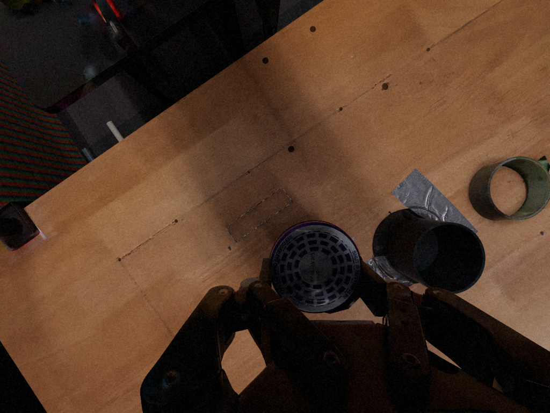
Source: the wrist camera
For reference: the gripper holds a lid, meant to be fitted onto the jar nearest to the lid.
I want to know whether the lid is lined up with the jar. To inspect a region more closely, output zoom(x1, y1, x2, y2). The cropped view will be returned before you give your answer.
zoom(180, 110, 370, 300)
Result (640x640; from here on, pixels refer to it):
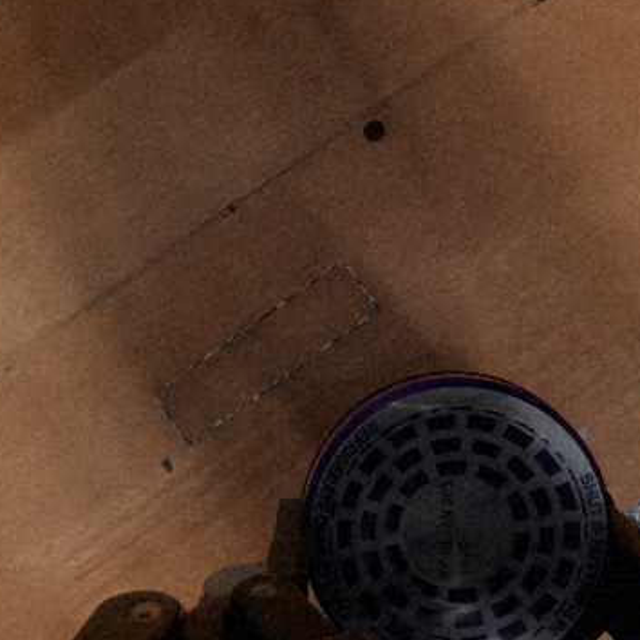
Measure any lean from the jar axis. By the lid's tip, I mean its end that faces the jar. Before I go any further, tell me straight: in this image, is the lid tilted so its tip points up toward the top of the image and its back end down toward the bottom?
Yes
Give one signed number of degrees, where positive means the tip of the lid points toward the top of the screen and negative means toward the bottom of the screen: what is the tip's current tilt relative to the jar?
3
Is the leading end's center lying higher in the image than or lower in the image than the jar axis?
Higher
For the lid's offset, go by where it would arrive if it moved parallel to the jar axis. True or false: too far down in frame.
False
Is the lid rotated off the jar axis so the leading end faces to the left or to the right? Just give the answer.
Left
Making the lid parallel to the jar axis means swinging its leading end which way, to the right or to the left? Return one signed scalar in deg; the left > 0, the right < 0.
-2
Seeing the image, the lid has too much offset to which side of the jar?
The left
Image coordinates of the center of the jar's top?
(503, 561)
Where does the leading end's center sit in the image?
(449, 519)
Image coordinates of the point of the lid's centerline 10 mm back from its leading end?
(459, 536)
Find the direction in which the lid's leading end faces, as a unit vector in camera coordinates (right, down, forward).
[-0.01, -0.05, 1.00]
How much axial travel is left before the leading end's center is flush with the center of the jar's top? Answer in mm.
13.3 mm
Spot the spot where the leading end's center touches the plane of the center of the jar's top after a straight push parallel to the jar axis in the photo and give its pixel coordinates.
(440, 504)
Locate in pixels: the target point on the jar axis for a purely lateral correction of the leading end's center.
(517, 581)
